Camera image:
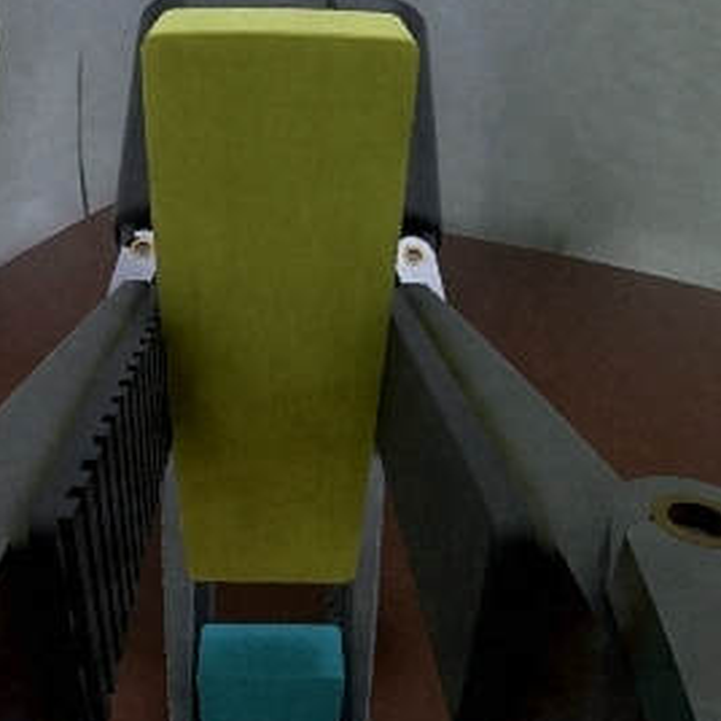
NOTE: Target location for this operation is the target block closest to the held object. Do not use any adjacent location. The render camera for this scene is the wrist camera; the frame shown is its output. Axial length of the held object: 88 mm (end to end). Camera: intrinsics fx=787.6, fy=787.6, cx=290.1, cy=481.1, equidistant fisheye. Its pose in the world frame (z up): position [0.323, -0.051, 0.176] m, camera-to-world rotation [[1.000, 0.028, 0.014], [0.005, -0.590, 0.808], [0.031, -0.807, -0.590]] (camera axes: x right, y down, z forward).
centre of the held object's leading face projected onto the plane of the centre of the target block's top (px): (269, 651)
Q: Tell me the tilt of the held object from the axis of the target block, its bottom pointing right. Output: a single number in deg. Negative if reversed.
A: 0
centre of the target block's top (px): (270, 648)
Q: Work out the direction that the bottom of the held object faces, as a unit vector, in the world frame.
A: [0.00, 0.16, -0.99]
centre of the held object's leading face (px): (271, 553)
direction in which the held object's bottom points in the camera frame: [-0.03, 0.70, 0.71]
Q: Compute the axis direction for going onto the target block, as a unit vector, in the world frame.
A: [0.00, 0.00, -1.00]
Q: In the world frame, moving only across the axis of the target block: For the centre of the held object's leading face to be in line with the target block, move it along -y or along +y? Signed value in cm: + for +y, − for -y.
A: +0.07
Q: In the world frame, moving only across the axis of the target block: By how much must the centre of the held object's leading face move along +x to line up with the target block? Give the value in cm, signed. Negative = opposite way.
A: +0.02
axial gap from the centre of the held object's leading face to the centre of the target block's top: 2.57 cm
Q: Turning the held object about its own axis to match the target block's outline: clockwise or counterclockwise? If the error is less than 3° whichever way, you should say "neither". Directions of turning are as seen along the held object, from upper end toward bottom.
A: neither
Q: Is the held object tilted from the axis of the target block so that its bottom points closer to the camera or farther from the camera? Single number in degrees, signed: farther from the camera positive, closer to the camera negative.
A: +9
